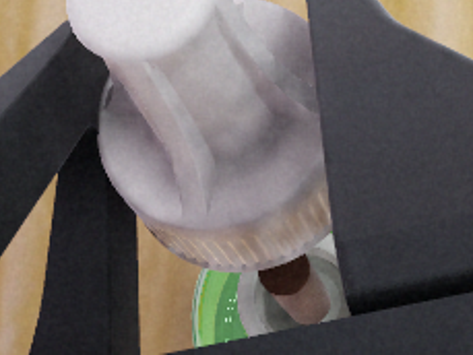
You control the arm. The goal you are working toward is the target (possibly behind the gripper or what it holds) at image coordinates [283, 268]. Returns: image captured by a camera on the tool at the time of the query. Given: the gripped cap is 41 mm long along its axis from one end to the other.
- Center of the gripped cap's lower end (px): [245, 153]
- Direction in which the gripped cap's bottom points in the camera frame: [0.28, 0.53, 0.80]
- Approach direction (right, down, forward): [0.19, 0.40, 0.90]

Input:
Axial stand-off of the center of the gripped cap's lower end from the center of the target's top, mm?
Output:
Unclear when looking along the axis: roughly 15 to 33 mm. A side view would settle it.
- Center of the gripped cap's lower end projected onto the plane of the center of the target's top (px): [271, 195]

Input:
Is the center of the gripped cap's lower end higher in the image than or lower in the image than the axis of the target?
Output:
Higher

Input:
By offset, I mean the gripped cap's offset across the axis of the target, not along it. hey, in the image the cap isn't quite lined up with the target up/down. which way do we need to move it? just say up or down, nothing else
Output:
down

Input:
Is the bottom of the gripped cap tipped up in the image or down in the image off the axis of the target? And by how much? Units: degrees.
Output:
Down, 9°

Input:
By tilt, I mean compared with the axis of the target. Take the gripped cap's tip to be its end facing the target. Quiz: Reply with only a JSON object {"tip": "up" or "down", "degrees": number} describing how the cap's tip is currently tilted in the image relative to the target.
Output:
{"tip": "down", "degrees": 9}

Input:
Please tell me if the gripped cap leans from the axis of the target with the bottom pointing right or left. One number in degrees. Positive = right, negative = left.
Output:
6

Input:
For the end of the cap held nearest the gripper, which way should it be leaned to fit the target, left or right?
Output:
right
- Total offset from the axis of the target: 10 mm
